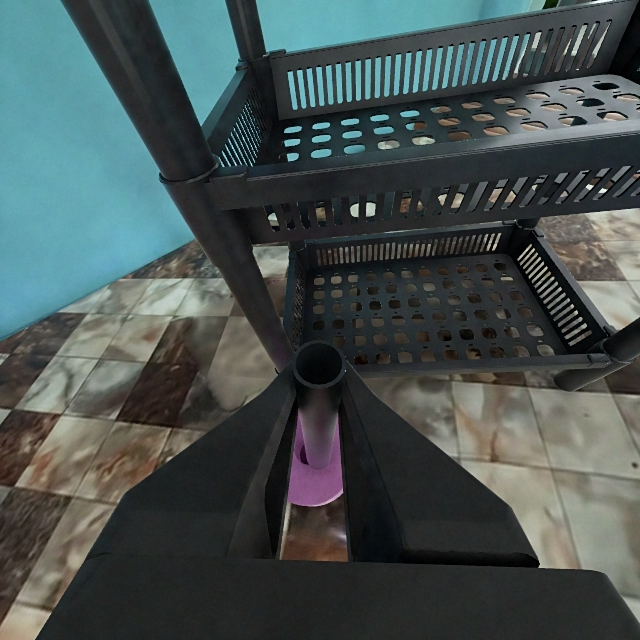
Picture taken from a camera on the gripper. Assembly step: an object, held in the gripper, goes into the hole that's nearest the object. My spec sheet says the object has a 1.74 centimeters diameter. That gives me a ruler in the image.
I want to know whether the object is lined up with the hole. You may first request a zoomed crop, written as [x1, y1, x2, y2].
[260, 400, 360, 500]
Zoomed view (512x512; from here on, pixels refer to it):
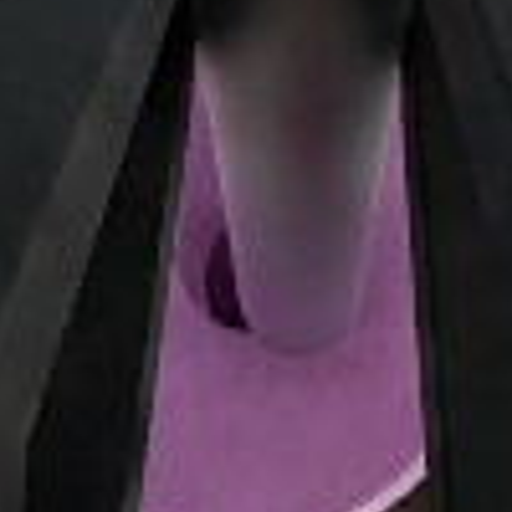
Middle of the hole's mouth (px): (248, 248)
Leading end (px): (300, 290)
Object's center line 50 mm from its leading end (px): (300, 198)
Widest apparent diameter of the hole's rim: 163 px
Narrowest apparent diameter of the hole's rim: 145 px
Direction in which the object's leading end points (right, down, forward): [0.00, 0.61, 0.79]
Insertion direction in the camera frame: [0.12, 0.57, 0.81]
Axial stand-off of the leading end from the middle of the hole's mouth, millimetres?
Unclear when looking along the axis: probably 0 to 7 mm. A side view would help.
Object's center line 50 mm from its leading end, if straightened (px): (247, 221)
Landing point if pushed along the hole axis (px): (303, 294)
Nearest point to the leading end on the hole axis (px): (244, 243)
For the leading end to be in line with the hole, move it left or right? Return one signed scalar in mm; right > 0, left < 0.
-8
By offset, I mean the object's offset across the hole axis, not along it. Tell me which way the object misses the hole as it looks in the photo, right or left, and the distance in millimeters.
Right, 8 millimeters
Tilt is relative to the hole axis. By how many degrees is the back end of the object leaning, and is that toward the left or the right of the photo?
7°, toward the right.
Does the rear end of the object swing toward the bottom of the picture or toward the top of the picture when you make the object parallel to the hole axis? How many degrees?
Down, 3°
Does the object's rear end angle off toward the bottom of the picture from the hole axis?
No
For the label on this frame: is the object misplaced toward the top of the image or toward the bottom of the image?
Bottom
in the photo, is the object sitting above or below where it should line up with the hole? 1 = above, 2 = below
2
